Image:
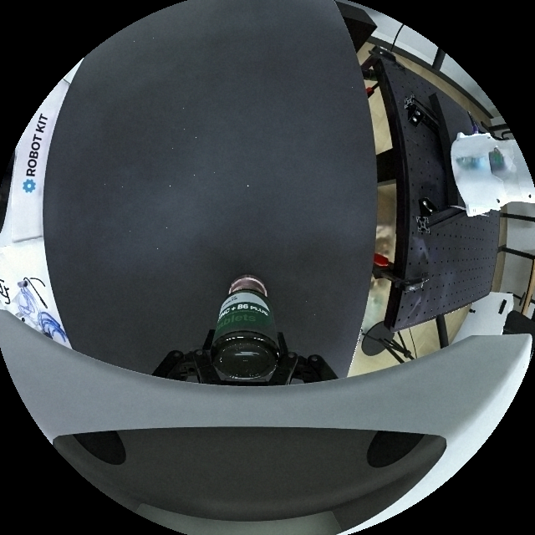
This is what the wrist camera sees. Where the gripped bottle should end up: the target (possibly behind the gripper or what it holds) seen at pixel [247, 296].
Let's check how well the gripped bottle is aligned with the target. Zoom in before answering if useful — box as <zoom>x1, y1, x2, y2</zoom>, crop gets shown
<zoom>200, 270, 330, 400</zoom>
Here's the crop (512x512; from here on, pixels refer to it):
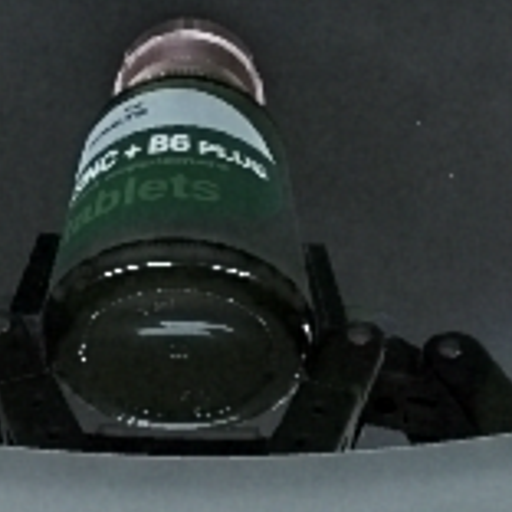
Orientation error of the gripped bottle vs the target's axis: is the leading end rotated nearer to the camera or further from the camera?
nearer
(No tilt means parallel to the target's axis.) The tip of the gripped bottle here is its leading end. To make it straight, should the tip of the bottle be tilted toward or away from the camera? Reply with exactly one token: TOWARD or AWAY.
AWAY
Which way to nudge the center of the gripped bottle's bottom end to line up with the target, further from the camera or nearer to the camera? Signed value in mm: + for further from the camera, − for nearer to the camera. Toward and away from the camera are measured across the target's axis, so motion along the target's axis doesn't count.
-4.2
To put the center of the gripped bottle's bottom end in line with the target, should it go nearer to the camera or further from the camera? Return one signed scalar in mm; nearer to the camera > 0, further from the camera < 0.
4.2
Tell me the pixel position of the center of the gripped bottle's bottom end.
(186, 118)
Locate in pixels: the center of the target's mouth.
(188, 102)
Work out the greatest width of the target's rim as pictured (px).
138 px
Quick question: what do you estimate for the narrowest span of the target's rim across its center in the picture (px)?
125 px
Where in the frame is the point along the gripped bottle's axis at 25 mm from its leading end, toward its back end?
(185, 156)
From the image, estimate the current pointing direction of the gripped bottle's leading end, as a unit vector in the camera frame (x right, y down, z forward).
[-0.07, -0.34, 0.94]
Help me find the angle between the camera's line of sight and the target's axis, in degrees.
22°
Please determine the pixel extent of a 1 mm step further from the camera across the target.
2.6
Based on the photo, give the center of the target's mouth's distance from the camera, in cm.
26.9 cm
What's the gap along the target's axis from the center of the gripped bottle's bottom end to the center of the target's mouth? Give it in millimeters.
Hard to tell from this far: roughly 0 to 11 mm. A closer look would settle it.
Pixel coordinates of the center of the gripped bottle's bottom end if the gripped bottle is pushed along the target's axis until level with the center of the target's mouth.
(186, 113)
